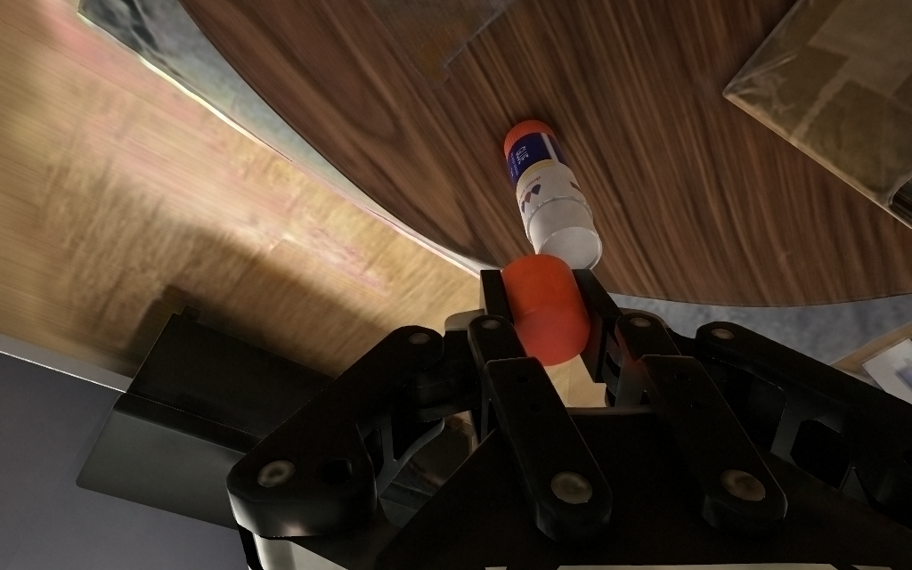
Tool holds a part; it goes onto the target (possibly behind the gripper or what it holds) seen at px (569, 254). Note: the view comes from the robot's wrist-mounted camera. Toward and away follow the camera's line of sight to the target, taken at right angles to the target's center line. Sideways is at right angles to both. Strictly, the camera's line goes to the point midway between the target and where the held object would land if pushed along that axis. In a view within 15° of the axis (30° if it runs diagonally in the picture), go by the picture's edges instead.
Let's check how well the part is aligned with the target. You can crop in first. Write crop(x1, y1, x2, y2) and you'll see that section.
crop(390, 160, 660, 430)
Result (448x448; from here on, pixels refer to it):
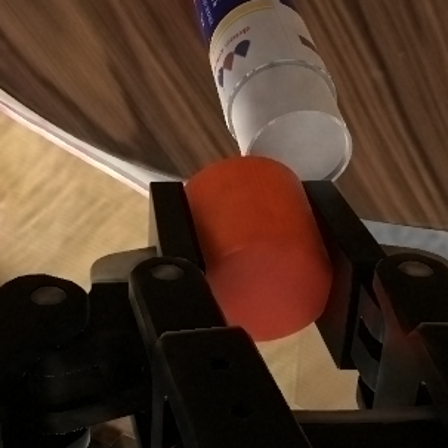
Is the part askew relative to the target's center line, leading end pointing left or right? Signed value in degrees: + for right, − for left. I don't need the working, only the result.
-1
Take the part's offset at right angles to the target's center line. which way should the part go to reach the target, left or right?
right
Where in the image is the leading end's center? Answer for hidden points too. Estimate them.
(239, 208)
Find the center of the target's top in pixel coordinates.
(298, 155)
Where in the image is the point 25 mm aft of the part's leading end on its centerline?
(263, 294)
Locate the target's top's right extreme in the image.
(352, 139)
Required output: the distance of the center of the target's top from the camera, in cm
18.5 cm
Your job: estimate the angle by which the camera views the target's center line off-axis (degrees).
39 deg
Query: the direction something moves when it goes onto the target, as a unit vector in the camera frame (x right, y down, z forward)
[-0.04, -0.63, 0.77]
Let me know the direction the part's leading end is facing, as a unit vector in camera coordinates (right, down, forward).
[-0.05, -0.63, 0.78]
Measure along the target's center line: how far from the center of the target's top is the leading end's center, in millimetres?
17.0 mm
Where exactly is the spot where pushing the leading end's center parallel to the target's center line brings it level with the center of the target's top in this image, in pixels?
(227, 159)
